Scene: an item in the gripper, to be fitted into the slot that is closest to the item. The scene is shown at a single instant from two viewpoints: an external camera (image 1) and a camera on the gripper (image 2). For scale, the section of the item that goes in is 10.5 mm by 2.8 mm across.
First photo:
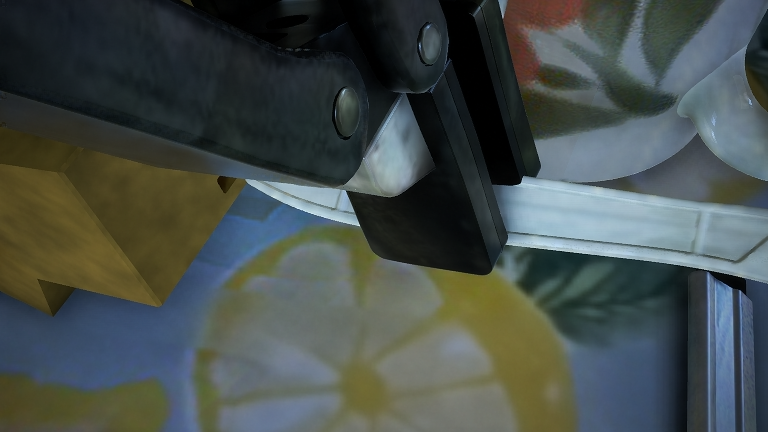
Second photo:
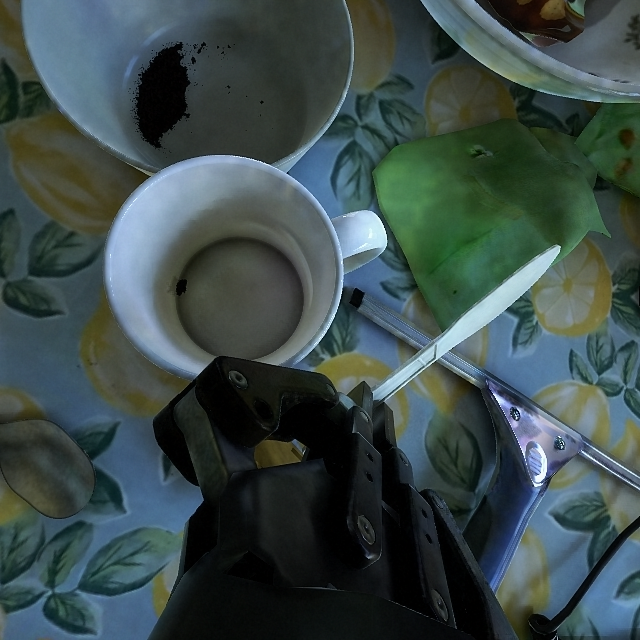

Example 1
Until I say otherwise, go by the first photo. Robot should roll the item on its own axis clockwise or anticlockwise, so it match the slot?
clockwise
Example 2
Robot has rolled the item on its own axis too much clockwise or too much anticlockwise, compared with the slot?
anticlockwise
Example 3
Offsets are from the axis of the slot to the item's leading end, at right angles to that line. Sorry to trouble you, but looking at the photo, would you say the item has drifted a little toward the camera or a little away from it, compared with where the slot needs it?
away
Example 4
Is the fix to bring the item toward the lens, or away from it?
Toward the lens, 1.1 mm.
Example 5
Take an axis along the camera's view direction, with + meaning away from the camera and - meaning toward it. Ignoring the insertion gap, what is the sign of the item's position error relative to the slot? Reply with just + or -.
+
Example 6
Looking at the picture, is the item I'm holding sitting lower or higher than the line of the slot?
lower
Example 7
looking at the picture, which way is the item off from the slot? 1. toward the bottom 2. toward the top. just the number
1
